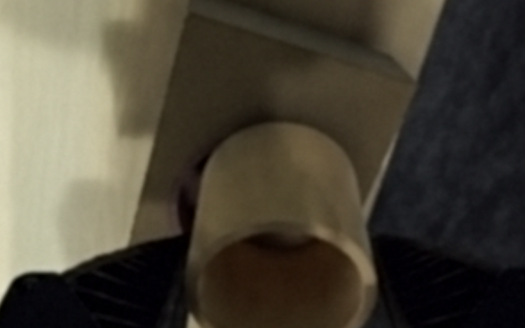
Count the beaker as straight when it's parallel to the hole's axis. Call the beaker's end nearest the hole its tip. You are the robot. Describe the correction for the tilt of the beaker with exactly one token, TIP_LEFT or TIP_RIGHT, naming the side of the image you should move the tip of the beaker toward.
TIP_LEFT

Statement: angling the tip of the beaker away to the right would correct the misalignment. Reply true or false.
false

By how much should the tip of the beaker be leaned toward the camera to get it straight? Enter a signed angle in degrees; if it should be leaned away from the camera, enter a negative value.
-6.2°

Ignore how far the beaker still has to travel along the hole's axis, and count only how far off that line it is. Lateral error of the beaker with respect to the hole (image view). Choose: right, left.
Right

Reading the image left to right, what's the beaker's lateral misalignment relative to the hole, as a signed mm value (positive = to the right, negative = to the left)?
+11.4 mm

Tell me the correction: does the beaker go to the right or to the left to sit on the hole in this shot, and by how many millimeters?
To the left, 11.4 millimeters

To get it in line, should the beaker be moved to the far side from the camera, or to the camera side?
To the far side from the camera, 10.4 mm.
